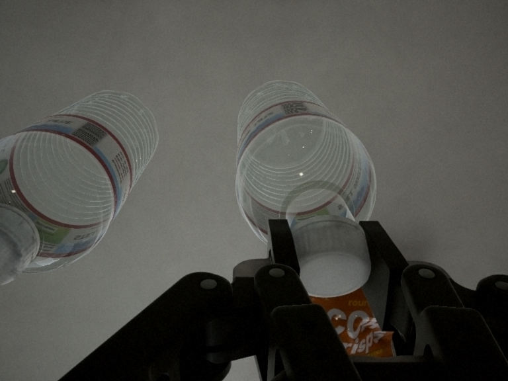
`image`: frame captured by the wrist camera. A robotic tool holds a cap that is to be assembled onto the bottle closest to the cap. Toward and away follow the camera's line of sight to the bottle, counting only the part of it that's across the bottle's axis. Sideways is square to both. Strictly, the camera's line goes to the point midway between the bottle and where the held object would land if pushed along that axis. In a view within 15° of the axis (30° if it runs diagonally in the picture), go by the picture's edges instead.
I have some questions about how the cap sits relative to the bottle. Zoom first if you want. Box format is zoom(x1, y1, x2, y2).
zoom(190, 130, 380, 320)
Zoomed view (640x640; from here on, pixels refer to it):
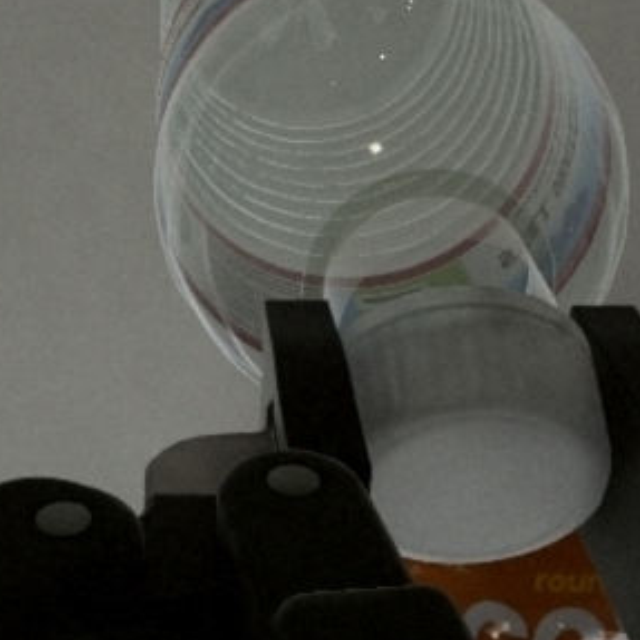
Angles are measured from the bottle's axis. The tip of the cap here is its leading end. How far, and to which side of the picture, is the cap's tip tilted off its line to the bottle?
10° to the right
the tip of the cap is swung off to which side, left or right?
right
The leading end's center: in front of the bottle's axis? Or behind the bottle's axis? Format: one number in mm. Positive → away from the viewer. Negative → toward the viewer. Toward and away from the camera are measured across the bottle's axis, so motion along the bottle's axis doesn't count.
0.2
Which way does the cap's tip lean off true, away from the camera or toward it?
Toward
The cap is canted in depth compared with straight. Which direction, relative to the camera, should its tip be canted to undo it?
Away from the camera
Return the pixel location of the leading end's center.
(454, 376)
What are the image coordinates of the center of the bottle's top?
(429, 293)
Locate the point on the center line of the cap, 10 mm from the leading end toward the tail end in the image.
(466, 454)
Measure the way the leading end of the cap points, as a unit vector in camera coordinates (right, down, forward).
[-0.01, -0.70, 0.71]
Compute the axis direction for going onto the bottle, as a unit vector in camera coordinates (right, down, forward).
[-0.02, -0.35, 0.94]
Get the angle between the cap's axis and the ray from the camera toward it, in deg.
52°
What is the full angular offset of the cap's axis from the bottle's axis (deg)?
25°
